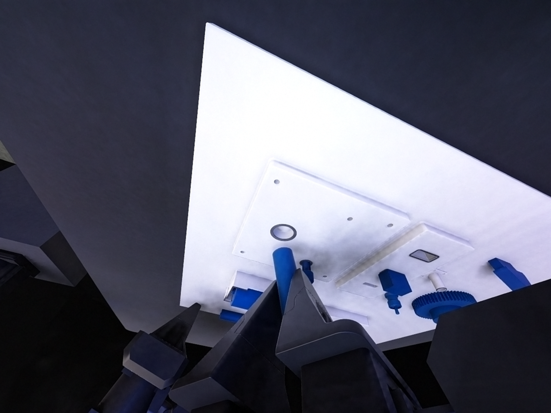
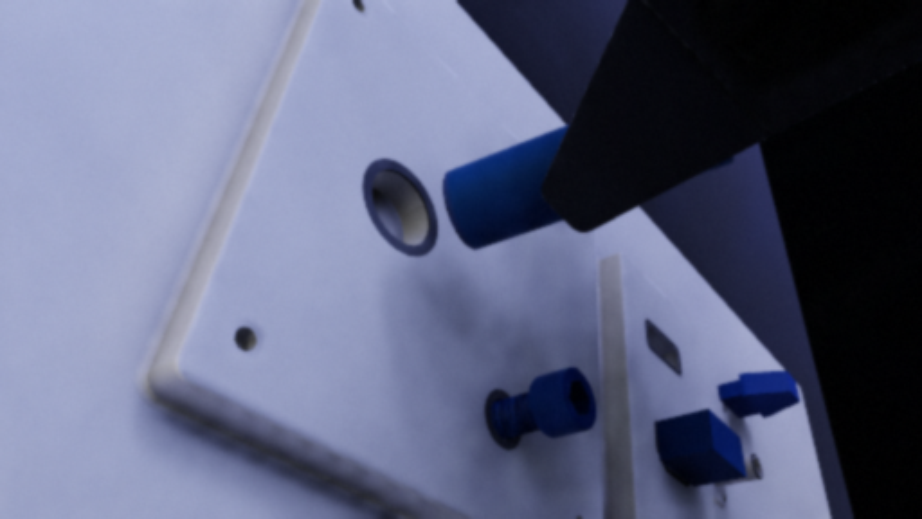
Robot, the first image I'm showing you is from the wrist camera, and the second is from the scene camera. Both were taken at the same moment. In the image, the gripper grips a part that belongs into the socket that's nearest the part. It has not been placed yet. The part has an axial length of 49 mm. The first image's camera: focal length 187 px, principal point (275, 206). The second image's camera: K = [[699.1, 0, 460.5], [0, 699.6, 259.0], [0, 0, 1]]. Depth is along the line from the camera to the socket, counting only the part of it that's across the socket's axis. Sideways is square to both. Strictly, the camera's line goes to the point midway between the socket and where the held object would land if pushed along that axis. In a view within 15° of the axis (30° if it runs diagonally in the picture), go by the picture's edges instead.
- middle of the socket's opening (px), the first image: (283, 232)
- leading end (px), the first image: (282, 252)
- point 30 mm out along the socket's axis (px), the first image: (280, 265)
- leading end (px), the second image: (461, 210)
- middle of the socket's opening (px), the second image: (402, 207)
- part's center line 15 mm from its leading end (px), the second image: (532, 185)
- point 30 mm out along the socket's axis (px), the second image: (517, 143)
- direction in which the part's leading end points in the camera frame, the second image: [-0.89, 0.30, 0.35]
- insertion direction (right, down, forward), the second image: [-0.76, 0.35, 0.55]
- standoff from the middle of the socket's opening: 14.6 mm
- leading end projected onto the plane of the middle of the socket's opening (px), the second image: (407, 238)
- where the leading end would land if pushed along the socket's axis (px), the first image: (283, 238)
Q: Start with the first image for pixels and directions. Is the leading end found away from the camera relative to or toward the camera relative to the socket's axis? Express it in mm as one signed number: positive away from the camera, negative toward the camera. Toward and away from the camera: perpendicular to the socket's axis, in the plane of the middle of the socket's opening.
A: 7.2
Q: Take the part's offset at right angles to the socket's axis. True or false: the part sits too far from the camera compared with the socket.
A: True
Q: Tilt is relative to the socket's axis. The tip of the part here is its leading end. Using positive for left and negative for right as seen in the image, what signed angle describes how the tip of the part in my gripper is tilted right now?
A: 14°
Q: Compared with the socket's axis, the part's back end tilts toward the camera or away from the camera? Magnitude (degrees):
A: toward, 1°
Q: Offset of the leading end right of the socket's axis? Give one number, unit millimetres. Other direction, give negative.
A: 0.4
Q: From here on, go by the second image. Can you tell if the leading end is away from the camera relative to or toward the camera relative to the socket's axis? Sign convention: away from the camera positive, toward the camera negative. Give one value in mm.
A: -3.6
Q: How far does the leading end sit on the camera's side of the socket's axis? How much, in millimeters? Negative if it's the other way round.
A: 3.6
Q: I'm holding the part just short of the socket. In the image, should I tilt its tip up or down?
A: Down
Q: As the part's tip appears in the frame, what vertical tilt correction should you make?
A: Tip tilted down
